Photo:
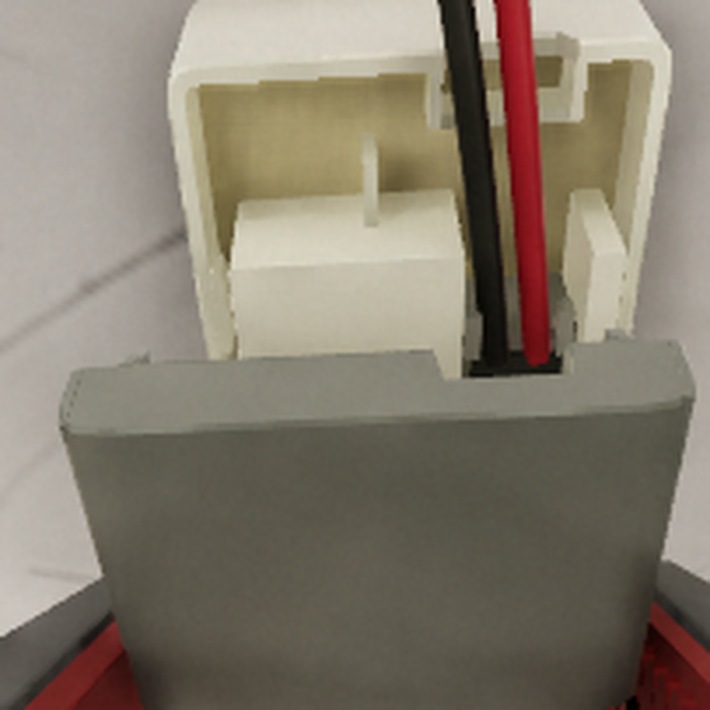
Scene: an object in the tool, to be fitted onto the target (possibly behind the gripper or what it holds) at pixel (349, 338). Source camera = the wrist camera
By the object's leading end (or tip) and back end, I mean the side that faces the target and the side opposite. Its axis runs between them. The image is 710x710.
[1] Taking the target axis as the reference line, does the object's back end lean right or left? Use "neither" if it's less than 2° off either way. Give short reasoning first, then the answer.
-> Leading end at (379, 471)
10 mm back along its center line: (379, 544)
If it were straight, that would be at (382, 545)
The difference has a component of 2.9 px left
At about 13.36 px/mm, that's 2.9 / 13.36 = 0.2 mm
Its back end leans asin(0.2 / 10) = 1° that way, so its leading end points right
Answer: neither
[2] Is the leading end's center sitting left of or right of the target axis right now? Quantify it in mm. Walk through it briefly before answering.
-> Leading end at (379, 471), target at (349, 338)
Gap along the axis ≈ 15.9 mm
Pushed straight on, it lands at (374, 373)
Its miss has a component of 24.5 px right
Scale that way ≈ 11.25 px/mm
Offset = 24.5 / 11.25 = 2.2 mm
Answer: right, 2.2 mm
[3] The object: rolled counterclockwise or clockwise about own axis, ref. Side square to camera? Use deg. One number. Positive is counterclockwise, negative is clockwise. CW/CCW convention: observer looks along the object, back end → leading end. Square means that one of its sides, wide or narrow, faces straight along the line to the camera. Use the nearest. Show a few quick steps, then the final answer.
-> Across its leading end, its midline runs from (161, 480) to (601, 461)
Square to the camera, that would run from (159, 475) to (600, 467)
So it's rolled about 2° counterclockwise
Answer: +2
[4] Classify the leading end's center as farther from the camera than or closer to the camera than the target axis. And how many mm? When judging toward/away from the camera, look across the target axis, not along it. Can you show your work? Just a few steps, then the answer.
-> Leading end at (379, 471), target at (349, 338)
Gap along the axis ≈ 15.9 mm
Pushed straight on, it lands at (374, 373)
Its miss has a component of 35.9 px farther from the camera
Scale that way ≈ 11.27 px/mm
Offset = 35.9 / 11.27 = 3.2 mm
Answer: farther, 3.2 mm
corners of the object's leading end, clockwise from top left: (131, 345), (621, 321), (585, 576), (185, 591)
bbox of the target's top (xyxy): [224, 251, 465, 415]
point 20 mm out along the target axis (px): (351, 464)
